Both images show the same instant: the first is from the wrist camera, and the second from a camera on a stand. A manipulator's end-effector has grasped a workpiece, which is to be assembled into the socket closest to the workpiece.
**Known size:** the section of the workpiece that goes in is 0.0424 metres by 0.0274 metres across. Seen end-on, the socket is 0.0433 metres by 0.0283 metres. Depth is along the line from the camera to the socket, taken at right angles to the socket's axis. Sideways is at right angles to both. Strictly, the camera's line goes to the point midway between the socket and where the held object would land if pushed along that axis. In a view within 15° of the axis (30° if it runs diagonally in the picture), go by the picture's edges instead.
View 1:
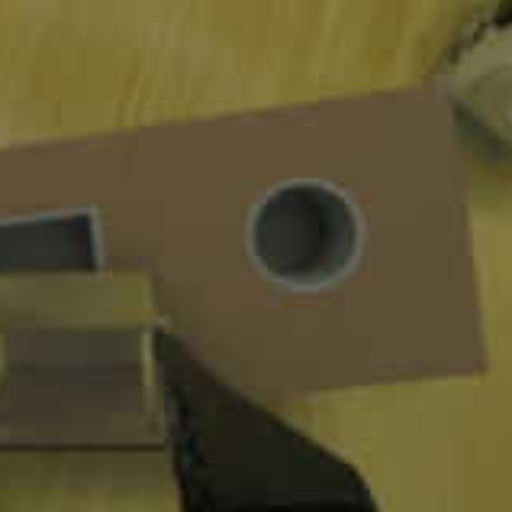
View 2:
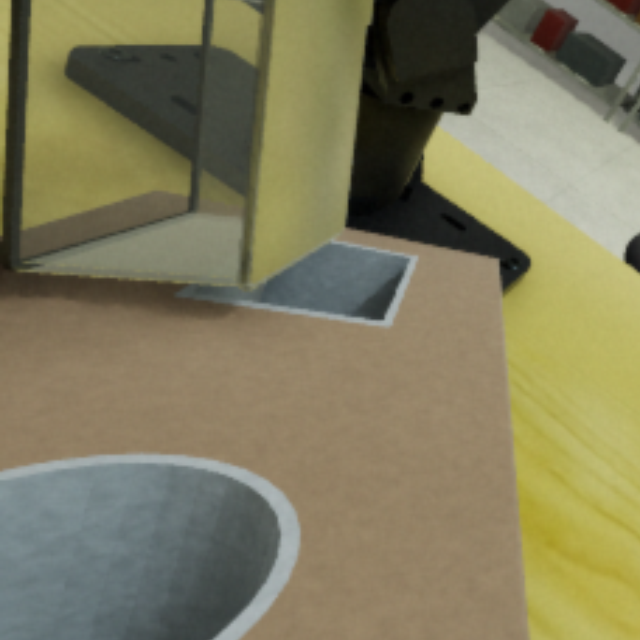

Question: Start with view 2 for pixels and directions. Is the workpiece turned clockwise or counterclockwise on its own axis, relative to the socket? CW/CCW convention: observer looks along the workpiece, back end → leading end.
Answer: clockwise
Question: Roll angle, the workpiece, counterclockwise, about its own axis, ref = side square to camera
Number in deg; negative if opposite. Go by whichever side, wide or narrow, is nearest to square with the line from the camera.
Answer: -24
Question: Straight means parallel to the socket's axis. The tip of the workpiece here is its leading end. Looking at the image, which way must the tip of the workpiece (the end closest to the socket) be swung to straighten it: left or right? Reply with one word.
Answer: left
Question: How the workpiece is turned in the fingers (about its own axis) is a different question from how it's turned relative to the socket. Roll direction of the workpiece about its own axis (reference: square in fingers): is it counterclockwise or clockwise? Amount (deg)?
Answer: 5° clockwise
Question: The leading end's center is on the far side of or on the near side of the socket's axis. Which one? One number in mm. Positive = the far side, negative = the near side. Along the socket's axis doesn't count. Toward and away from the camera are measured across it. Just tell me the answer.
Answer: -10
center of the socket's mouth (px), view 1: (22, 271)
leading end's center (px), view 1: (73, 319)
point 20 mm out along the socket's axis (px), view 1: (14, 277)
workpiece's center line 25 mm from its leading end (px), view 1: (69, 346)
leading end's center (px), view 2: (213, 252)
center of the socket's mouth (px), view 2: (325, 271)
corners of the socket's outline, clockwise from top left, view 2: (190, 293), (279, 232), (411, 257), (383, 321)
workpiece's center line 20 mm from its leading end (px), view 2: (223, 140)
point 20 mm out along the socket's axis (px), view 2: (350, 181)
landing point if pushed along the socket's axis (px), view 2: (207, 276)
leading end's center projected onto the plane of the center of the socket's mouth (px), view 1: (74, 317)
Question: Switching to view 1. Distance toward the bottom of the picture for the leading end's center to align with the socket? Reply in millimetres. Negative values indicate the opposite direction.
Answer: -13
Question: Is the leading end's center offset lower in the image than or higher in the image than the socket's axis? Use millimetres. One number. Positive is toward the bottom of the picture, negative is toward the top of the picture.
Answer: +13
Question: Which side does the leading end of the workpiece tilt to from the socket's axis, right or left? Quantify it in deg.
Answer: 1° left
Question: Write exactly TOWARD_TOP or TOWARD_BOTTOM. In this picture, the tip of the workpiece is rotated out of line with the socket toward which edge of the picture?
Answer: TOWARD_TOP
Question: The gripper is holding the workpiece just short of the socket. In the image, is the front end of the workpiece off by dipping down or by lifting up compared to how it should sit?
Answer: up
